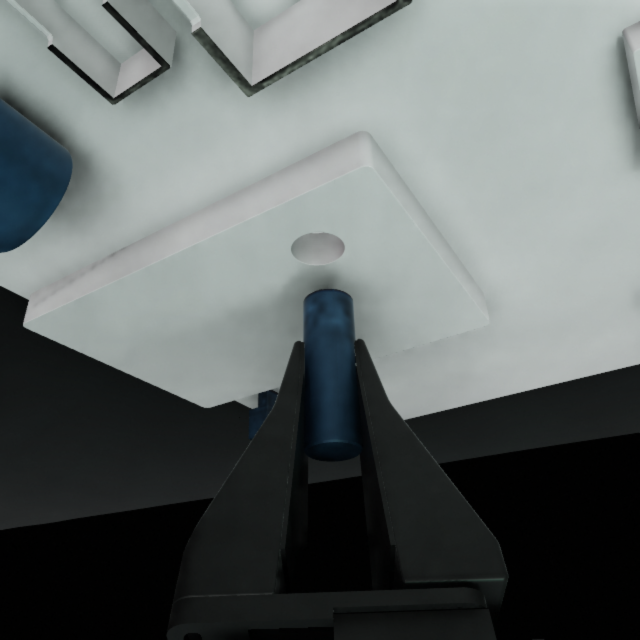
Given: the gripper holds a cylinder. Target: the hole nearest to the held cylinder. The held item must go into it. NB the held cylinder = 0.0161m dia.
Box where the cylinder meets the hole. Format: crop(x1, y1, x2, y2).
crop(100, 110, 490, 500)
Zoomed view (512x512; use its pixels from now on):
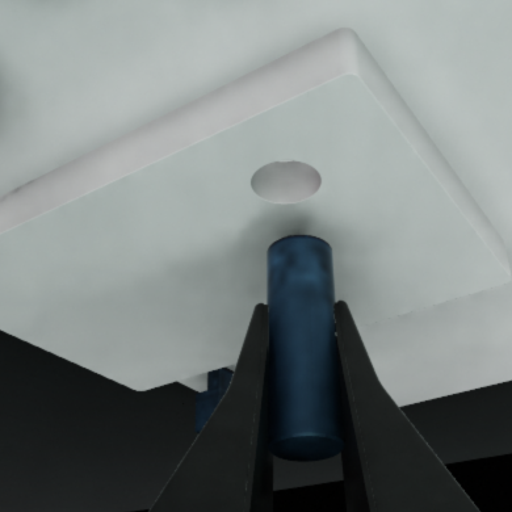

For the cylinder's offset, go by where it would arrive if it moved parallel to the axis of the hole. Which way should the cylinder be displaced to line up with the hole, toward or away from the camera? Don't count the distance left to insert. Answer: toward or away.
toward

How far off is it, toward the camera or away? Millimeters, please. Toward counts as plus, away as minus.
-7.3 mm

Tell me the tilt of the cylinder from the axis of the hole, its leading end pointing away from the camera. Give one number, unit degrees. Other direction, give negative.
3

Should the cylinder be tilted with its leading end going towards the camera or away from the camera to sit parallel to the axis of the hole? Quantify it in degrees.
towards, 3°

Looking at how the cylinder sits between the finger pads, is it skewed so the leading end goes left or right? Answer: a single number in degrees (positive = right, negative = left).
0
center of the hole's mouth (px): (286, 183)
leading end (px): (299, 252)
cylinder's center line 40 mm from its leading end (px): (304, 406)
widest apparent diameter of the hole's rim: 70 px
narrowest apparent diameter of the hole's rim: 42 px
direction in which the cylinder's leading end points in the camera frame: [-0.02, -0.84, 0.54]
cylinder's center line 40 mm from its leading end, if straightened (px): (306, 409)
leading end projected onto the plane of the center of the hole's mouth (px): (297, 200)
